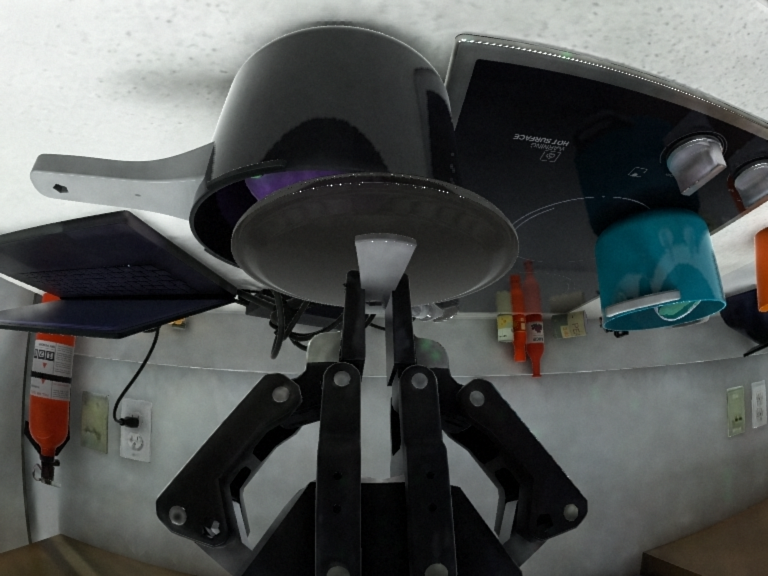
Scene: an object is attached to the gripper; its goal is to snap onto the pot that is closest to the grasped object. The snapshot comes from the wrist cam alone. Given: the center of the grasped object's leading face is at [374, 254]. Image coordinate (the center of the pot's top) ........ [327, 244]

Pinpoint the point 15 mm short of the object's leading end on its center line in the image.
[374, 289]
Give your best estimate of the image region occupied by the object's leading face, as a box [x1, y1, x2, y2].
[236, 170, 514, 298]
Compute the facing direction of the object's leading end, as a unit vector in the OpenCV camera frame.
[0.00, -0.94, 0.35]
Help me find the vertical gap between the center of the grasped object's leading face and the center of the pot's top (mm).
5 mm
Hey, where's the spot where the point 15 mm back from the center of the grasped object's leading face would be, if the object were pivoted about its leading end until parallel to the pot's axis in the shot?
[374, 290]
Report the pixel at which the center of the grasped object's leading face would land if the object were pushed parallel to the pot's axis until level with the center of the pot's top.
[375, 243]
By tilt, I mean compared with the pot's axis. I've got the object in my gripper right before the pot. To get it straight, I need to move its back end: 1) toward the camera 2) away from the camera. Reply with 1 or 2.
2
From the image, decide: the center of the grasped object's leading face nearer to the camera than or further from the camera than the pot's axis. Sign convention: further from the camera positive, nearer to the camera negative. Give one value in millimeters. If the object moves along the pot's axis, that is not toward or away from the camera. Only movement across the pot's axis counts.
-2
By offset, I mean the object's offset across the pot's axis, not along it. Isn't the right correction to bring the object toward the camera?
No
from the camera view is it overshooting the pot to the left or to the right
to the right
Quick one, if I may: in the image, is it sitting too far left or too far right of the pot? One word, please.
right
